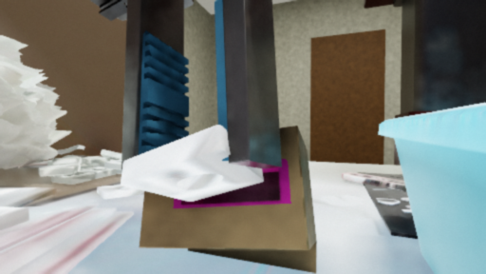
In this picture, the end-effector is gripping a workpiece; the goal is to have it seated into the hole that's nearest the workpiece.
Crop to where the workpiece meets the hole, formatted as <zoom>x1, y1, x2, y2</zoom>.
<zoom>150, 54, 370, 274</zoom>
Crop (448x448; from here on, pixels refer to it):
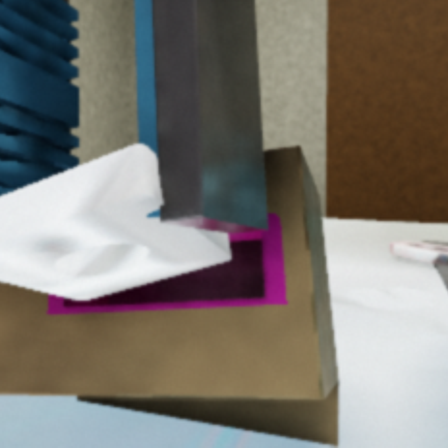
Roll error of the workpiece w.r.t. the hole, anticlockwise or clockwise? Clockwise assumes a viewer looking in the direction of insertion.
anticlockwise
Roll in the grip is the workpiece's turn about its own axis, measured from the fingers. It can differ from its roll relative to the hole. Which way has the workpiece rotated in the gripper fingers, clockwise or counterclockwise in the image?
Counterclockwise
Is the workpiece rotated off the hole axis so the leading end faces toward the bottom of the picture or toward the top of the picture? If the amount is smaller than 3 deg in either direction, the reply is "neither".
down
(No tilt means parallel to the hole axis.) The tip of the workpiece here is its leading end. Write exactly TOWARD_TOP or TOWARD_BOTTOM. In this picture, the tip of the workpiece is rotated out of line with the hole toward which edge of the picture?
TOWARD_BOTTOM
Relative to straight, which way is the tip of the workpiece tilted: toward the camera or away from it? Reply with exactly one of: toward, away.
toward
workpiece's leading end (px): (151, 261)
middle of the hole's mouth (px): (157, 265)
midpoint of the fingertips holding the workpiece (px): (104, 232)
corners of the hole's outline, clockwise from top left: (66, 238), (260, 220), (265, 298), (63, 307)
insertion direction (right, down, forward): [0.33, 0.29, 0.90]
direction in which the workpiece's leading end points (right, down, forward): [0.46, 0.38, 0.80]
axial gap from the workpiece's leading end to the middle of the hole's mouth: 3.0 mm
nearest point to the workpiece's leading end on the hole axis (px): (151, 263)
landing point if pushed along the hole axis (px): (158, 263)
